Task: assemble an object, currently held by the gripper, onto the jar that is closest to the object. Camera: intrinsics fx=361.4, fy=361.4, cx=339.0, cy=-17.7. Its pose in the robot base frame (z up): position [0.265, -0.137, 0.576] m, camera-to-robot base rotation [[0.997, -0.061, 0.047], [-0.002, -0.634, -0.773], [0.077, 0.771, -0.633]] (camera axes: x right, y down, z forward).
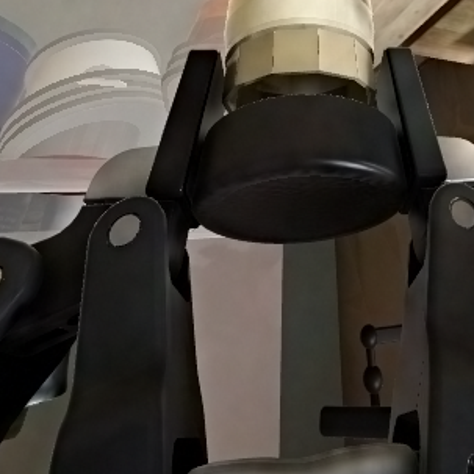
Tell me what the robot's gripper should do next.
Swing the object's back end 9° away from the viewer, pivoting on its leading end. Shift the object 2.3 mm away from the viewer. Then push it straight on.

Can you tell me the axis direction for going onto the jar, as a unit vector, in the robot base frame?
[0.00, 0.00, -1.00]

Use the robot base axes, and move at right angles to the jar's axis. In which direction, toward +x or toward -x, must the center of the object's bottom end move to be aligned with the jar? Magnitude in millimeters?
0.3 mm -x
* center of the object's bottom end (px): [302, 145]
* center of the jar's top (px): [301, 105]
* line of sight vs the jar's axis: 69°
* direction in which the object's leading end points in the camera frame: [-0.07, -0.66, 0.75]
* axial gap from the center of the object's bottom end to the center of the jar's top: 11.4 mm
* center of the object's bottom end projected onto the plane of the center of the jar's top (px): [302, 102]
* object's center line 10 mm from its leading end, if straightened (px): [303, 189]
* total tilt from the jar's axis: 9°
